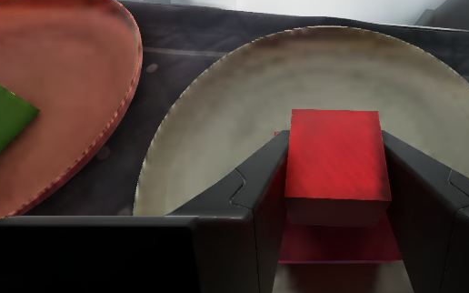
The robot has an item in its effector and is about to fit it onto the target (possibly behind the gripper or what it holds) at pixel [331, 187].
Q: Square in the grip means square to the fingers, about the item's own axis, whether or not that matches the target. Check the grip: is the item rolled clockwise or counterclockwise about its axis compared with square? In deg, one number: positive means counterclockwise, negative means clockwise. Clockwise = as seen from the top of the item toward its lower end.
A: -2
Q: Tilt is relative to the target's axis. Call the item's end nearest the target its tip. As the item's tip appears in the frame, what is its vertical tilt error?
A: Tip tilted down
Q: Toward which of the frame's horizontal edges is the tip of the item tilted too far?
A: Toward the bottom edge
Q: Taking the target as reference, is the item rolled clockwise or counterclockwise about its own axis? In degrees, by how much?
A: clockwise, 2°
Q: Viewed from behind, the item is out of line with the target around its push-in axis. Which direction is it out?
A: Clockwise
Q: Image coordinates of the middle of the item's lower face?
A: (331, 185)
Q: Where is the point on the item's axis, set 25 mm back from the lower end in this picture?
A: (335, 156)
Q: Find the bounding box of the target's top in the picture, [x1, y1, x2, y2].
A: [265, 128, 406, 261]
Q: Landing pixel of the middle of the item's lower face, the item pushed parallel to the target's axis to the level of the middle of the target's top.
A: (330, 187)
